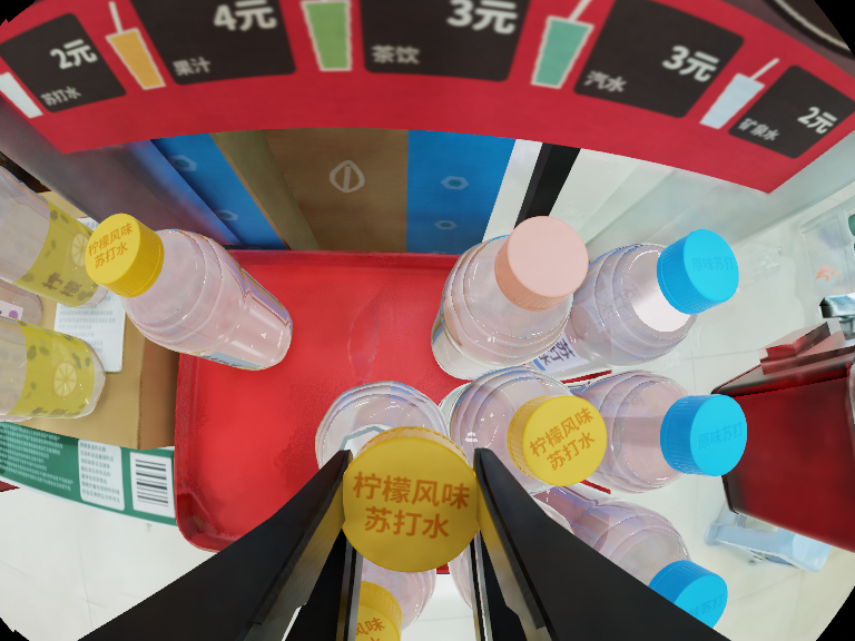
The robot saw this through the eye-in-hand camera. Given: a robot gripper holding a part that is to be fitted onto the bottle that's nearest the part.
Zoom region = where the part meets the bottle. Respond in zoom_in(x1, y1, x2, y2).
zoom_in(240, 360, 500, 620)
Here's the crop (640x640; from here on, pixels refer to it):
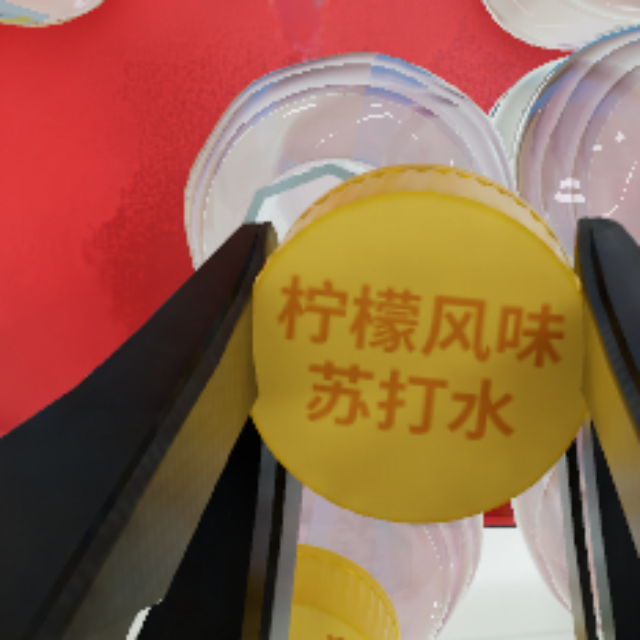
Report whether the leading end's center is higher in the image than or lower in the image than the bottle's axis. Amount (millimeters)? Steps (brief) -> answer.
Leading end at [420, 316], bottle at [329, 264]
Gap along the axis ≈ 27.8 mm
Pushed straight on, it lands at [418, 276]
Its miss has a component of 10.8 px toward the bottom of the picture
Scale that way ≈ 7.75 px/mm
Offset = 10.8 / 7.75 = 1.4 mm
=> 1.4 mm lower
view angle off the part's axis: 13°
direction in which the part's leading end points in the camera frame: [-0.02, 0.16, 0.99]
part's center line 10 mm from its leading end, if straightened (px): [422, 336]
